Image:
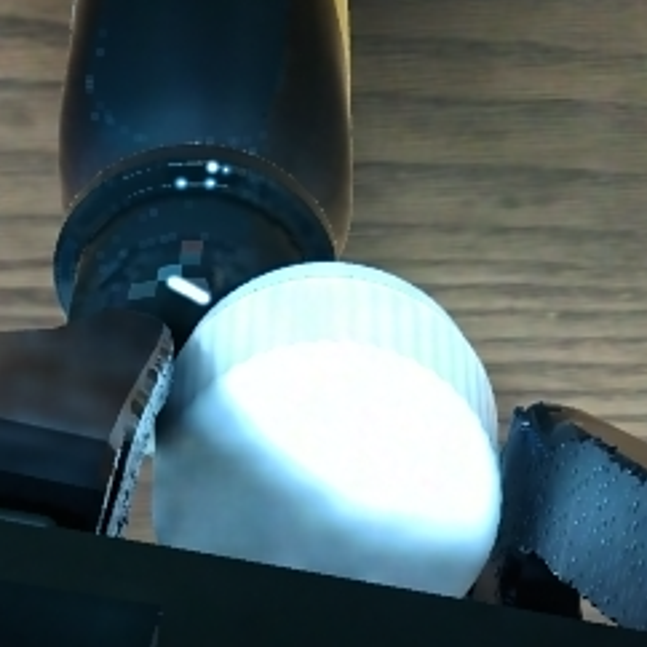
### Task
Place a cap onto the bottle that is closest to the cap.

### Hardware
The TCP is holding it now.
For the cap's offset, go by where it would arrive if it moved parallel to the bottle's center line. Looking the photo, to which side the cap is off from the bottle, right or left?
Right
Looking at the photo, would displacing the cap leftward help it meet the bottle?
Yes
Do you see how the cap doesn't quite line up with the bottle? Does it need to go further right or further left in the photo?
It needs to go further left.
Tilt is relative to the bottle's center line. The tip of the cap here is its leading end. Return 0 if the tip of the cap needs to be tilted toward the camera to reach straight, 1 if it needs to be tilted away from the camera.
0
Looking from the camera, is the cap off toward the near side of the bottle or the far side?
Near side
